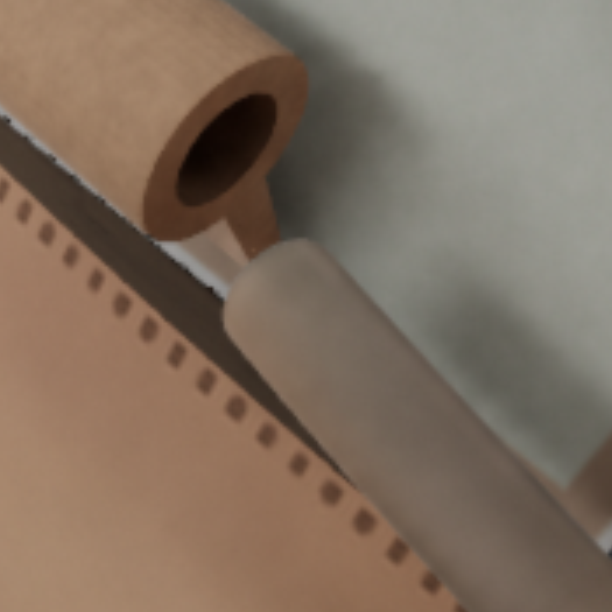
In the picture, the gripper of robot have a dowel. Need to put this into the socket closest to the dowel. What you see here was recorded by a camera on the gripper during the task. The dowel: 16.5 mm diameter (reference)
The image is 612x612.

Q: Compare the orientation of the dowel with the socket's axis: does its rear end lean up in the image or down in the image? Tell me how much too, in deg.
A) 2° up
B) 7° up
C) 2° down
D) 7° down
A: D
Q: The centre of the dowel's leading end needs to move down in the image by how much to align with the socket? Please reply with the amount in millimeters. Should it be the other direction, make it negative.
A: -9.5
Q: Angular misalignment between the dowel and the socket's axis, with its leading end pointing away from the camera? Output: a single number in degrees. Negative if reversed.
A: 9
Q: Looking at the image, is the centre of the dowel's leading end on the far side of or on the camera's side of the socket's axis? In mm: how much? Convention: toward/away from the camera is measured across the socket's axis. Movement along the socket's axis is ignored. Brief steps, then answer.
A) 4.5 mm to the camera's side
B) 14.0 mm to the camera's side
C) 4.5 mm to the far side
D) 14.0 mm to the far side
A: Leading end at x=261, y=273, socket at x=227, y=150
Gap along the axis ≈ 18.6 mm
Pushed straight in, it lands at x=170, y=195
Its miss has a component of 14.9 px towards the camera
Scale that way ≈ 3.29 px/mm
Offset = 14.9 / 3.29 = 4.5 mm
So: A
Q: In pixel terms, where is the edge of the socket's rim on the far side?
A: x=248, y=170
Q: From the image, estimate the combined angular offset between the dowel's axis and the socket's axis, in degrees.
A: 11°
